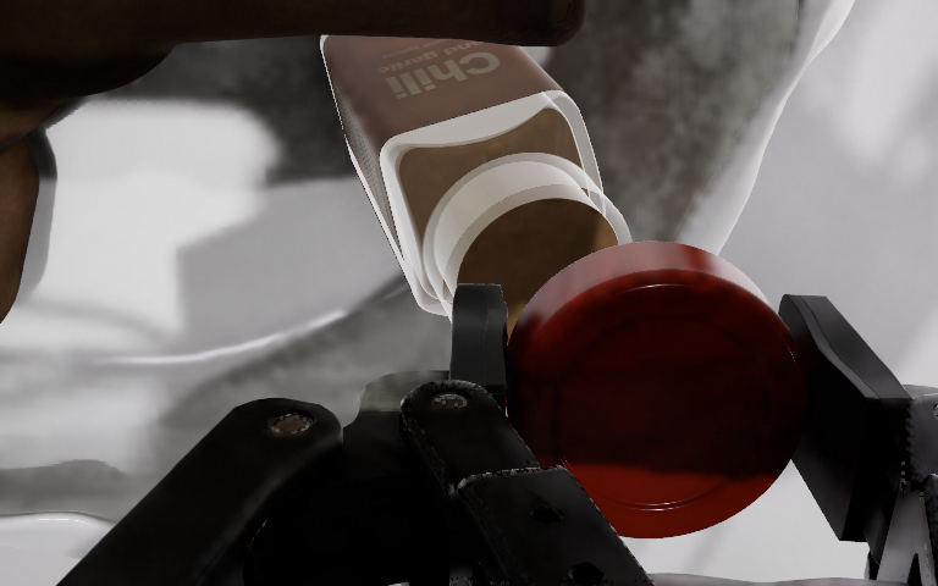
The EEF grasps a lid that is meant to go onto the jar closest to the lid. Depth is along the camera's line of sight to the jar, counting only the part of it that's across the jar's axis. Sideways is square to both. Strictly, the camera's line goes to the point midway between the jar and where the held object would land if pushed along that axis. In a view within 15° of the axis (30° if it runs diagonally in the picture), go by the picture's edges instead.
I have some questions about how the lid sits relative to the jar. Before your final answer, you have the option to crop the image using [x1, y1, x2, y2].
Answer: [400, 66, 920, 586]
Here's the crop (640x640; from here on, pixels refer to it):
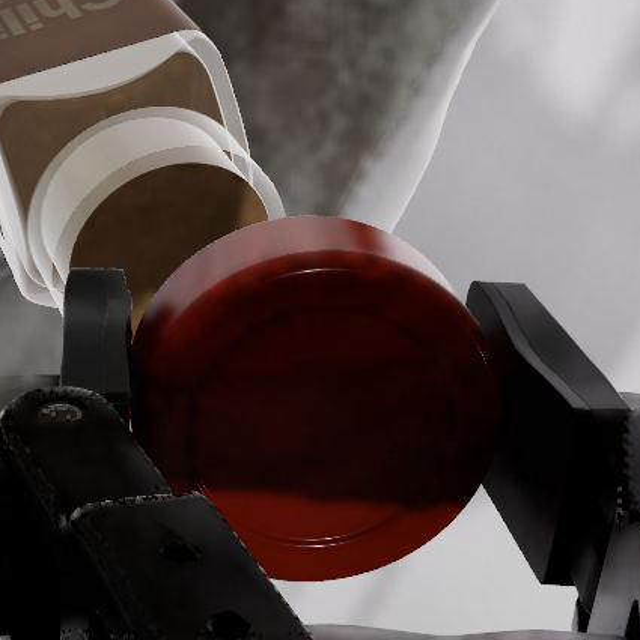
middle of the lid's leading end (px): (298, 377)
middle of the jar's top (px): (172, 258)
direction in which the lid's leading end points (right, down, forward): [-0.01, -0.34, 0.94]
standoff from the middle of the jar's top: 37.8 mm
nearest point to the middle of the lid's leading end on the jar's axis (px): (270, 403)
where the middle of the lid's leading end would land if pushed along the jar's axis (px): (195, 235)
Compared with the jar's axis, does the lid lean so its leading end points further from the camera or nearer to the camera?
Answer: further
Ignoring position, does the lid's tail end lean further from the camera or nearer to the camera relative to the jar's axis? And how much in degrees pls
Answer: nearer, 19°
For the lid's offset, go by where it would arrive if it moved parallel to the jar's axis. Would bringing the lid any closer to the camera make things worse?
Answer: Yes
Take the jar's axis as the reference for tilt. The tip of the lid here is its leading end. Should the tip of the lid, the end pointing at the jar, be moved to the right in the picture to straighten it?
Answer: No
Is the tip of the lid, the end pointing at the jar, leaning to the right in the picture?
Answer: Yes
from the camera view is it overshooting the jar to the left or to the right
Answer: to the right
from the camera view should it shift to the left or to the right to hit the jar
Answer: to the left
